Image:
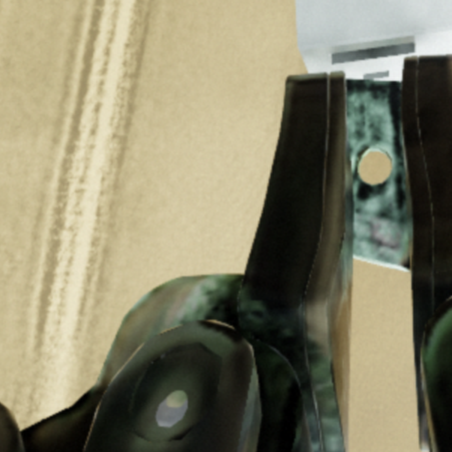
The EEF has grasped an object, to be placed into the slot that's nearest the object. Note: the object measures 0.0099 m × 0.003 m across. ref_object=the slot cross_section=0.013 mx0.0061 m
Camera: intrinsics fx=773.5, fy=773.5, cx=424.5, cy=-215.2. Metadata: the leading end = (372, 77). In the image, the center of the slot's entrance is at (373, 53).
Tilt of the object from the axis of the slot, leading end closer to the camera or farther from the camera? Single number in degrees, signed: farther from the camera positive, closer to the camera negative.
5
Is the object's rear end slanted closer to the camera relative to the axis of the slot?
Yes
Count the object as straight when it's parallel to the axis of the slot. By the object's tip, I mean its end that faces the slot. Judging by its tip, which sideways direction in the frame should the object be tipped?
Left
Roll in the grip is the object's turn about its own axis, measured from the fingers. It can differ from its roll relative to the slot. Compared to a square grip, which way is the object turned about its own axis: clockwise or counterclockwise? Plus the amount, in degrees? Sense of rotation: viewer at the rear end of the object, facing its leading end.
Clockwise, 1 degree
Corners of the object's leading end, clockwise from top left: (338, 76), (404, 71), (404, 78), (340, 83)
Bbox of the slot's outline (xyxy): [328, 41, 415, 64]
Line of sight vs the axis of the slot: 75 degrees
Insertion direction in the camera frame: [-0.14, -0.83, 0.55]
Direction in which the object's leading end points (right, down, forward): [-0.08, -0.78, 0.62]
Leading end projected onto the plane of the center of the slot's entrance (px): (370, 57)
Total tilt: 6 degrees
